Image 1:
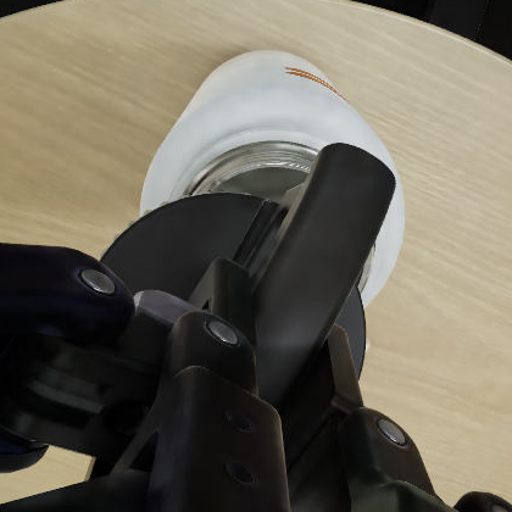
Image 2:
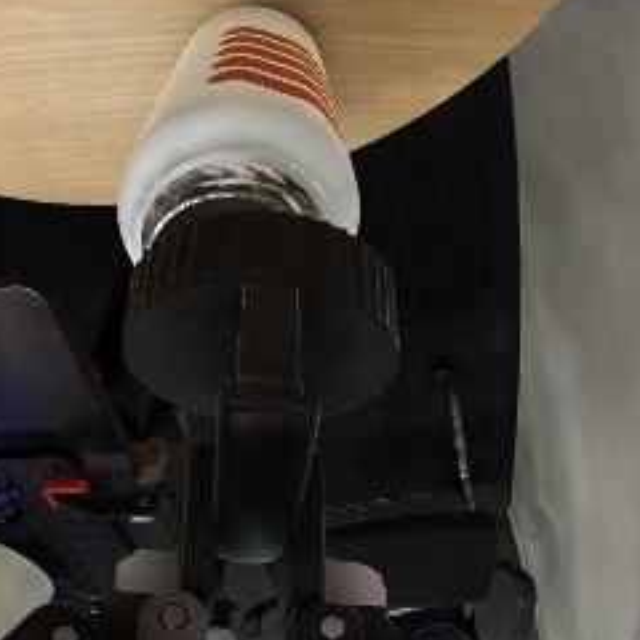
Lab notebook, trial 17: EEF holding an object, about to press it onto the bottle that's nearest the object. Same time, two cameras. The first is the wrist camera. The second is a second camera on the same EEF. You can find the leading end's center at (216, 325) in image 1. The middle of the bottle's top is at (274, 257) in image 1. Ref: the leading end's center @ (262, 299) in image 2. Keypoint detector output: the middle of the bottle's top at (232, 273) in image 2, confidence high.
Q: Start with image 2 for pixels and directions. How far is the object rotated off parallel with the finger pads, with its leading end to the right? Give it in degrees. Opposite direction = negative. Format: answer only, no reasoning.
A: 0

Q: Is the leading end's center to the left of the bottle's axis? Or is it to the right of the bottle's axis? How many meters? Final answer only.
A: right, 0.009 m

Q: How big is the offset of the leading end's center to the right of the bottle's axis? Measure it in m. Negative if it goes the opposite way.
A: +0.009

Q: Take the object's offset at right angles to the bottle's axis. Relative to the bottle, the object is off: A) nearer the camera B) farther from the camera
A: A

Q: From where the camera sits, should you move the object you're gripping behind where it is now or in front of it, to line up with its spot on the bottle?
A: Behind

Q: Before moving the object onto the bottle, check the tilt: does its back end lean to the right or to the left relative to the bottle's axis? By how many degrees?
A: 0°

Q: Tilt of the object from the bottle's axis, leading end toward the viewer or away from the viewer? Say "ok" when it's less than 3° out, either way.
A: toward

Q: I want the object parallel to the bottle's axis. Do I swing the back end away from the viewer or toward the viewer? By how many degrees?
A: toward, 18°
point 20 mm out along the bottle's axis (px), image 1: (275, 281)
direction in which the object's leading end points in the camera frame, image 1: [-0.16, -0.05, 0.99]
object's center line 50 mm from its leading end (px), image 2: (253, 480)
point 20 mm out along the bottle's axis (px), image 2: (228, 311)
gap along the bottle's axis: 0.032 m
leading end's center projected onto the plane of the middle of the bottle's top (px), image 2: (264, 236)
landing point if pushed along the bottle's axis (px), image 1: (222, 281)
